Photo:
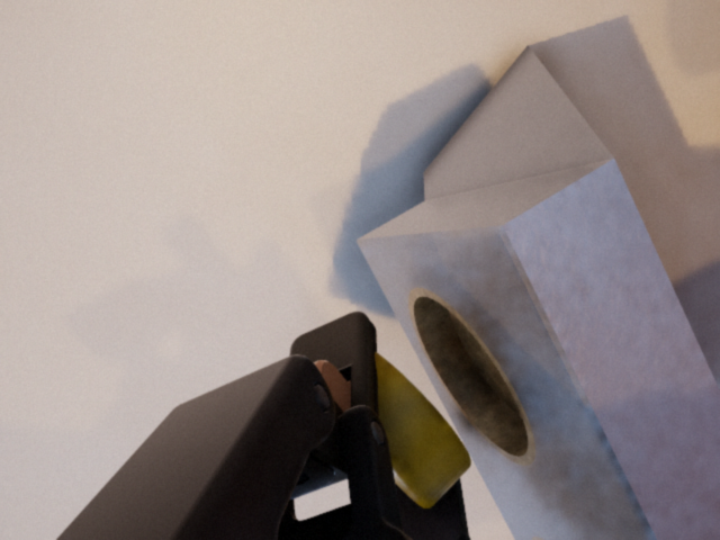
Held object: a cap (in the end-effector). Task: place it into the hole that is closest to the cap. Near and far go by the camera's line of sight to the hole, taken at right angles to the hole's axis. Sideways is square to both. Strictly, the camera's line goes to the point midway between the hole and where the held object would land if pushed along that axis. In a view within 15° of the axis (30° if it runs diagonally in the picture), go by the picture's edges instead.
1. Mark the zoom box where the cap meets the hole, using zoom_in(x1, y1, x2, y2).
zoom_in(240, 200, 570, 530)
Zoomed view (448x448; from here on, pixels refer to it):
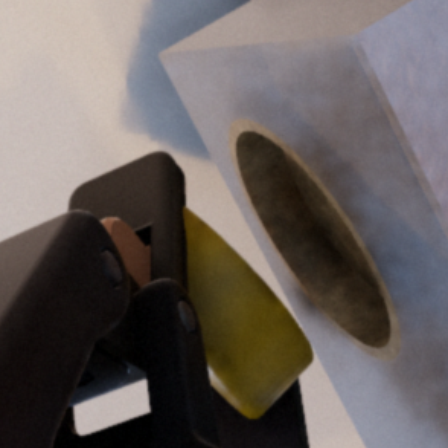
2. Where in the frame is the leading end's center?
(234, 272)
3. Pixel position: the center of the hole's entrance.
(307, 238)
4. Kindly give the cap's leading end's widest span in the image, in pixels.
231
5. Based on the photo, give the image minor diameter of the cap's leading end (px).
35
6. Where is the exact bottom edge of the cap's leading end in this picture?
(314, 358)
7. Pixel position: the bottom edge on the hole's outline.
(379, 348)
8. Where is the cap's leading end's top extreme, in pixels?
(158, 190)
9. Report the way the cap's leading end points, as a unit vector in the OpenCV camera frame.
[0.73, -0.64, 0.23]
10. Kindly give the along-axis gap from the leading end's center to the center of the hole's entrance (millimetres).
10.9
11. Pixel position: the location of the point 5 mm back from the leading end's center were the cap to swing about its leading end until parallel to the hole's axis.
(212, 286)
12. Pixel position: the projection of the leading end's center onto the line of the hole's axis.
(255, 272)
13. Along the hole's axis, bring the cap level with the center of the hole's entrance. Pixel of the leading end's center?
(282, 241)
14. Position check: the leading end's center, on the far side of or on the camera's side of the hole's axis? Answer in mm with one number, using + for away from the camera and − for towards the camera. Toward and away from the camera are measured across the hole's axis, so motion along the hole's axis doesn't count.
15.0
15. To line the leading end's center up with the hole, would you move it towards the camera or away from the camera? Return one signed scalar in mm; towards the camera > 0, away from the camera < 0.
15.0
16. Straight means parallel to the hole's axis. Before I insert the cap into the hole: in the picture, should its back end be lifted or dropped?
Lifted
